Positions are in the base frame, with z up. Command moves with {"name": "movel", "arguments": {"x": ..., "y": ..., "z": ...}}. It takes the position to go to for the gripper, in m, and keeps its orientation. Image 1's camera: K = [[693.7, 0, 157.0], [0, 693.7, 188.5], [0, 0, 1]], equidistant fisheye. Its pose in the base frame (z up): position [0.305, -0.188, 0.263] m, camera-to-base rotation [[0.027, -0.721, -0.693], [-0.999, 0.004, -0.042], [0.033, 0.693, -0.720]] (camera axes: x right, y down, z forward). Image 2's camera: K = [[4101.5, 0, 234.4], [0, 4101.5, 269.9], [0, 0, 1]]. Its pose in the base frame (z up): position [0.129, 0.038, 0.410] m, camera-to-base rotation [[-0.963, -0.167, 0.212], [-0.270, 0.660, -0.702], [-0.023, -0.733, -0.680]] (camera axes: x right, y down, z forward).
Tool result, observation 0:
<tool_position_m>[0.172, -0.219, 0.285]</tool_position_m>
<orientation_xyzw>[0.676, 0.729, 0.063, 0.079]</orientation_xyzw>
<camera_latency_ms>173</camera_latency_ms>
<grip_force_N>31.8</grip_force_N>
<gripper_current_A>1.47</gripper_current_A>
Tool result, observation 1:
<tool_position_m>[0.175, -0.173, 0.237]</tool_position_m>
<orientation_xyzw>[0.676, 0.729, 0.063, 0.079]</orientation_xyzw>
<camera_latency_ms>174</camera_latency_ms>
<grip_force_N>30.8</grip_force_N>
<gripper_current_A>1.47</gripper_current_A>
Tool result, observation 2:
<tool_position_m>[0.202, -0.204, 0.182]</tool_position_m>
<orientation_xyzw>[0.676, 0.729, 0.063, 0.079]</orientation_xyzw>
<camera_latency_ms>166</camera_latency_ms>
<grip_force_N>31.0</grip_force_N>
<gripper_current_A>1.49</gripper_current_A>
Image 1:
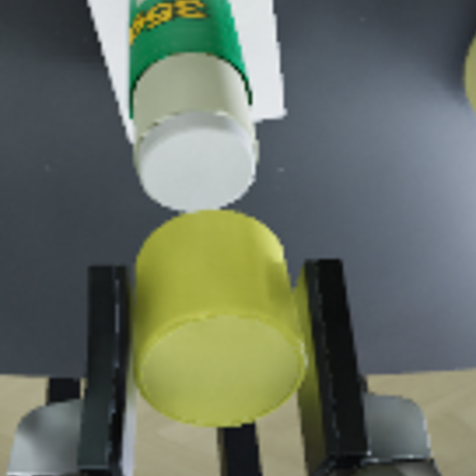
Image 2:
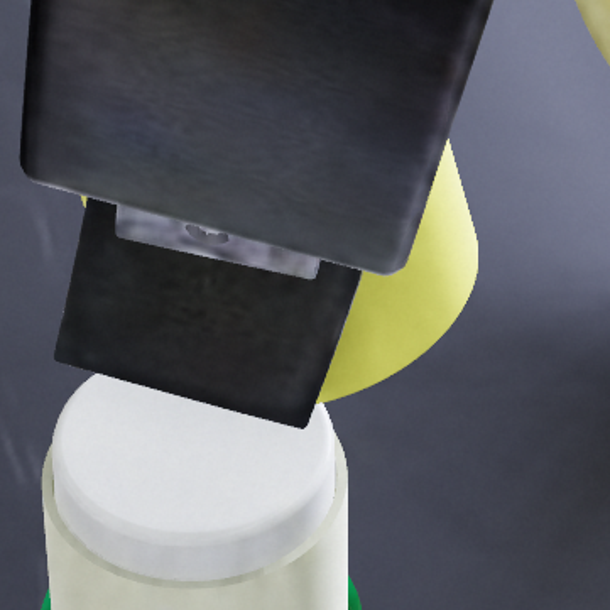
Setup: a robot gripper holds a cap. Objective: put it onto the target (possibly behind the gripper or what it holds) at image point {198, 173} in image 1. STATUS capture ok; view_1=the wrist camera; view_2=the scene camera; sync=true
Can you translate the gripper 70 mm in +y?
{"name": "movel", "arguments": {"x": 0.202, "y": -0.134, "z": 0.182}}
